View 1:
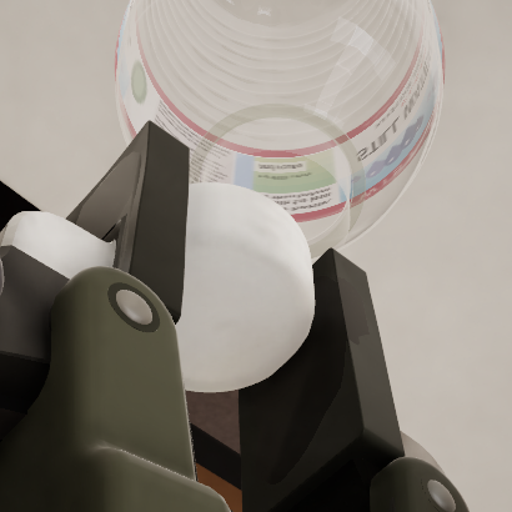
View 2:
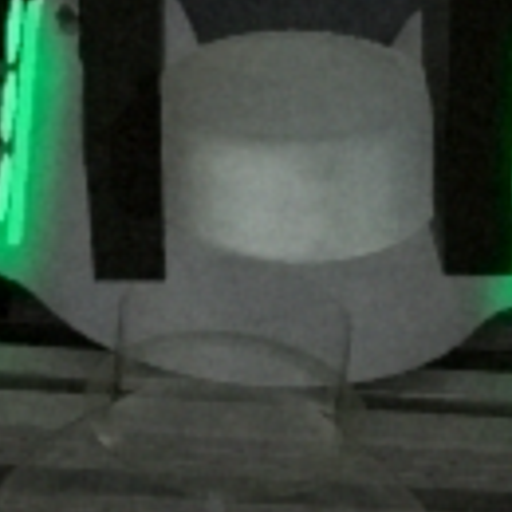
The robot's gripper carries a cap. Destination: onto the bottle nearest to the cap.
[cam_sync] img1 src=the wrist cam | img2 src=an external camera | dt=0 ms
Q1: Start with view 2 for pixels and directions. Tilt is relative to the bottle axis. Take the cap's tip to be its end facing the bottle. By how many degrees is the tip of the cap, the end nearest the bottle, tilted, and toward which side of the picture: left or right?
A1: 5.3° to the right
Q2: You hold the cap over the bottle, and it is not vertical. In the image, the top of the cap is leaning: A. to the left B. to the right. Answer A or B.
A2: A
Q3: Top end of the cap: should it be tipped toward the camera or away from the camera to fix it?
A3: away
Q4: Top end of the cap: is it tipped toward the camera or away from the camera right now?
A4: toward
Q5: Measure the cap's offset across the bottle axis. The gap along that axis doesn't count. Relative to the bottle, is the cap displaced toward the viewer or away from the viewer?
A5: Away from the viewer
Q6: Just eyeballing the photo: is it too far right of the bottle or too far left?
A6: It's too far right.
